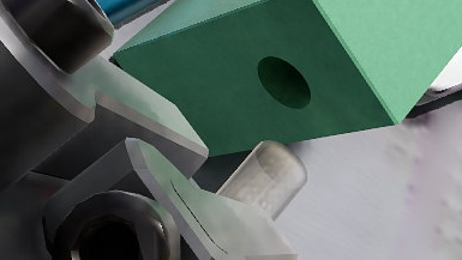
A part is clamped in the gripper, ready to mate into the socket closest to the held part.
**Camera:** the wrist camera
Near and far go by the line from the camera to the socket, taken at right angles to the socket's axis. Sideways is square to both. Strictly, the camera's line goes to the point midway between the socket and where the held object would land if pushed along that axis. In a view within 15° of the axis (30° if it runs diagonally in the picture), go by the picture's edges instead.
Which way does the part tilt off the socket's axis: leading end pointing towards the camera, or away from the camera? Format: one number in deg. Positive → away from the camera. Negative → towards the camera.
4

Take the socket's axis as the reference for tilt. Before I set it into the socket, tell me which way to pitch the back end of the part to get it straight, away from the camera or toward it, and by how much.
Away from the camera by 4°

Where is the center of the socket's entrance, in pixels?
(283, 83)

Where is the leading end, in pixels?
(281, 164)

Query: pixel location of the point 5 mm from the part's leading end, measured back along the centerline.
(265, 183)

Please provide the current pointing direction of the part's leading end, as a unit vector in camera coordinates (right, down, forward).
[0.51, -0.53, 0.67]

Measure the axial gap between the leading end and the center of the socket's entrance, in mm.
13.4

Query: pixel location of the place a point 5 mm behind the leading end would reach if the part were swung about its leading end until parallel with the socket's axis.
(264, 183)

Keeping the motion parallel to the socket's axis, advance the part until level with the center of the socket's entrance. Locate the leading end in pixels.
(323, 117)
